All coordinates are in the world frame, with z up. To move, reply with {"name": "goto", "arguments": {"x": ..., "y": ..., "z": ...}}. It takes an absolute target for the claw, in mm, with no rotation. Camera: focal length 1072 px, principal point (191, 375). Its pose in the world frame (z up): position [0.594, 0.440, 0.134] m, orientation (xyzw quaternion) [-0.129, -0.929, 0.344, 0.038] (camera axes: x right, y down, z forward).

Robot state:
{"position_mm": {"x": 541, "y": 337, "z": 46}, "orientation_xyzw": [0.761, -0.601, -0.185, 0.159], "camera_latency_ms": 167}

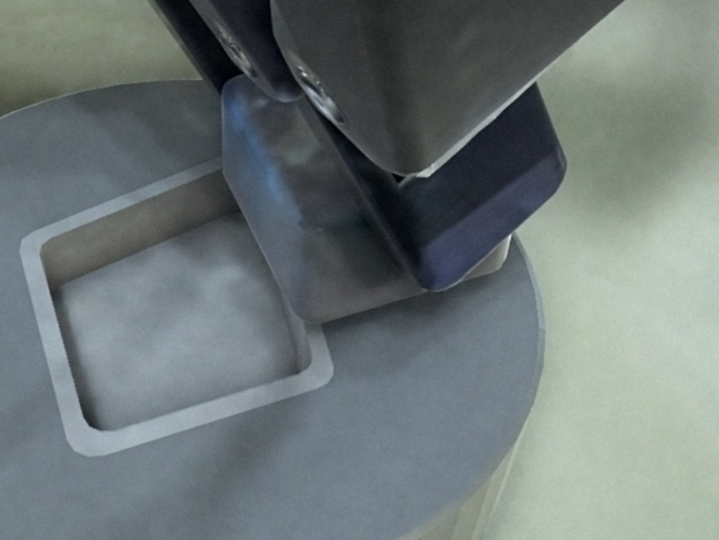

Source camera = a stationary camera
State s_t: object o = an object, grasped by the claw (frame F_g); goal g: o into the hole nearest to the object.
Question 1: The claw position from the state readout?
{"x": 541, "y": 337, "z": 46}
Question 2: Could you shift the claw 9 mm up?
{"name": "goto", "arguments": {"x": 541, "y": 337, "z": 55}}
